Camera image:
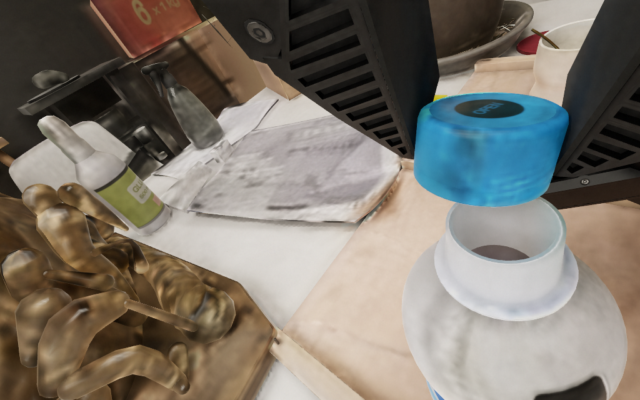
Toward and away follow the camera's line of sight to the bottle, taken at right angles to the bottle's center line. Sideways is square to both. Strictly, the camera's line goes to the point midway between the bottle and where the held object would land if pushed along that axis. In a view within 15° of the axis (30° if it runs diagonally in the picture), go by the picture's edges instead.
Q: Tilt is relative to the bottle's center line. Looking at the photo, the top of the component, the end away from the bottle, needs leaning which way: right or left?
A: left
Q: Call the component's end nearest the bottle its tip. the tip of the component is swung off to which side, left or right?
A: left
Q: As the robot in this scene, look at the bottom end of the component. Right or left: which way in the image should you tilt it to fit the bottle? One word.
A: right
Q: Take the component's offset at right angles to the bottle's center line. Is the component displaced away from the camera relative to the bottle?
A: Yes
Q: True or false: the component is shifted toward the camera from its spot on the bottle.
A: False
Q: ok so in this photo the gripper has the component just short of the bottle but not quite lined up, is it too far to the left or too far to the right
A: too far to the left
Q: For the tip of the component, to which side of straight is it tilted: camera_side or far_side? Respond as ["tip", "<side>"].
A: ["tip", "camera_side"]
